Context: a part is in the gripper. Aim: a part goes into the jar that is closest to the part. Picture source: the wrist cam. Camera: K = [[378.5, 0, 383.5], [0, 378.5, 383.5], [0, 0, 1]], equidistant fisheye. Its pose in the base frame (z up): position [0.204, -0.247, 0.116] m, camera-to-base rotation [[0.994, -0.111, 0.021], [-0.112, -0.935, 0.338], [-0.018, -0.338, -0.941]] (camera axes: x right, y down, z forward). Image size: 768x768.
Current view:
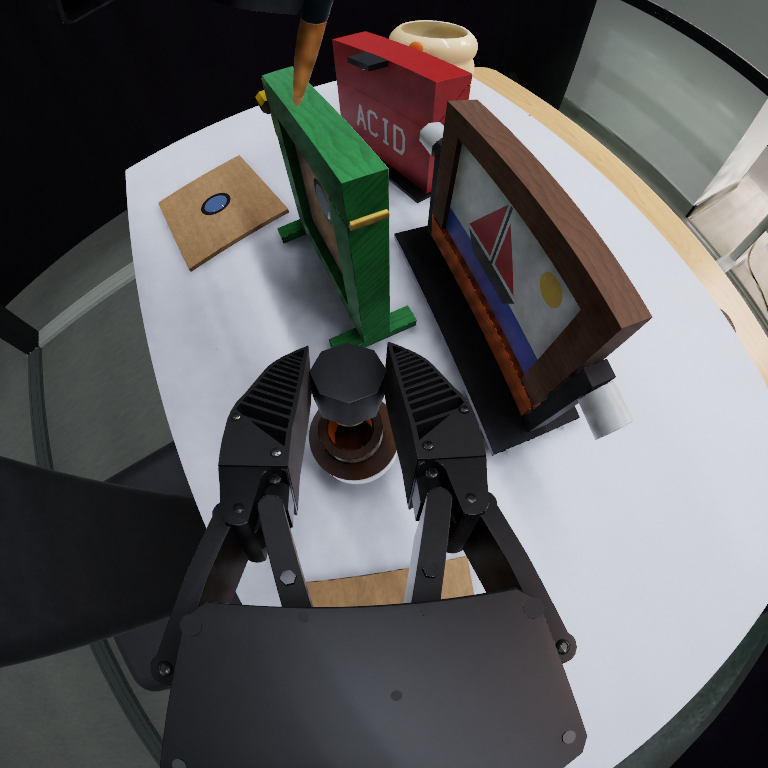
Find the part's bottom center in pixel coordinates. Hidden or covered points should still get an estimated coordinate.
(349, 409)
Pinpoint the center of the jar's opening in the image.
(349, 427)
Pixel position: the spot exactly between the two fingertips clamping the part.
(347, 367)
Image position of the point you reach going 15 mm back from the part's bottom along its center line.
(348, 390)
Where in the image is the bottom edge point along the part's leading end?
(348, 427)
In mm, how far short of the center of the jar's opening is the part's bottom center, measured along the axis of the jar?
Hard to tell from nearly end-on: roughly 9 to 30 mm. A look from the side would help.
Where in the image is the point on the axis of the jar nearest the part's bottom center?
(345, 417)
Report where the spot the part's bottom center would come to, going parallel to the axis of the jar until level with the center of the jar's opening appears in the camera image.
(353, 419)
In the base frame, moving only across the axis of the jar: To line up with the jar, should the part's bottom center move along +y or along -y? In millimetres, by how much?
4 mm -y
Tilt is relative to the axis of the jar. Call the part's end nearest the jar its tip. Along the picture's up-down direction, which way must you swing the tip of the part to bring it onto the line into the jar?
Upward
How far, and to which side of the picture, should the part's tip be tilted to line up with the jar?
4° to the right
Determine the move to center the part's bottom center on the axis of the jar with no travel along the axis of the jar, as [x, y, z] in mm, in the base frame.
[-2.1, -3.8, 0.0]
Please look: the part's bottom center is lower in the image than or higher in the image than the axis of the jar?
Higher
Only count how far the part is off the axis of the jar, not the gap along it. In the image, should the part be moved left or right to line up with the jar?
Left
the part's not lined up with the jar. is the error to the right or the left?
to the right
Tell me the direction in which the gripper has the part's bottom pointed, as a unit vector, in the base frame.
[-0.11, -0.29, -0.95]
